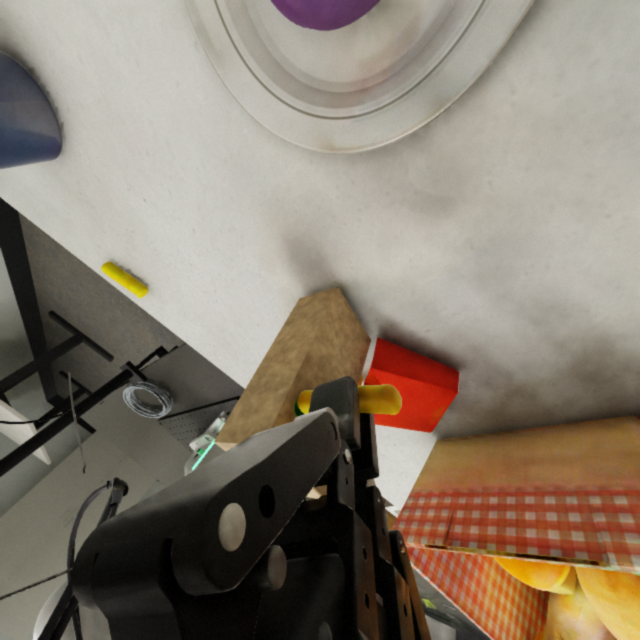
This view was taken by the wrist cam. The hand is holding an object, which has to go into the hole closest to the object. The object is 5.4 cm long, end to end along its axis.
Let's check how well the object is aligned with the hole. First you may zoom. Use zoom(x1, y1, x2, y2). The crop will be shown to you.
zoom(270, 330, 390, 450)
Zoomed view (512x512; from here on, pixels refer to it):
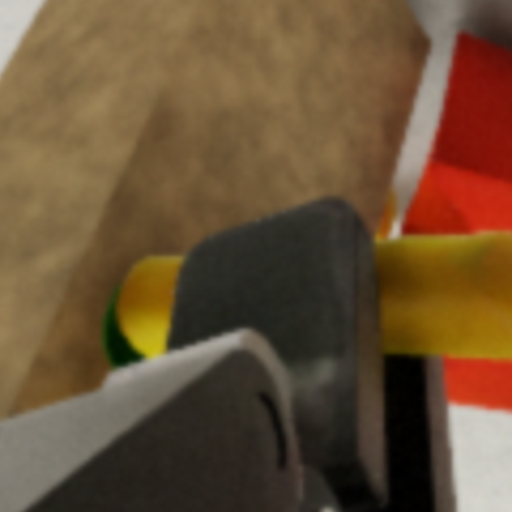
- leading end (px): (141, 313)
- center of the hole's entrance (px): (144, 340)
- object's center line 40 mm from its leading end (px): (421, 302)
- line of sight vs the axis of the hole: 50 degrees
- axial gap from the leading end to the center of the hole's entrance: 0.09 cm
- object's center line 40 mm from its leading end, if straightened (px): (423, 299)
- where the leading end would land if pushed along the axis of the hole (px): (136, 313)
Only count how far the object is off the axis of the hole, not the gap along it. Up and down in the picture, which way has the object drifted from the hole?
Up
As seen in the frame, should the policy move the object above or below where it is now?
Below
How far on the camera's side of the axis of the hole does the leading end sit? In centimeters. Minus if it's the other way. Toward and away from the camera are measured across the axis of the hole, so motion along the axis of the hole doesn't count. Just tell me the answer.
0.16
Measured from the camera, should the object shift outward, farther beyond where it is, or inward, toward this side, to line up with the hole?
Outward
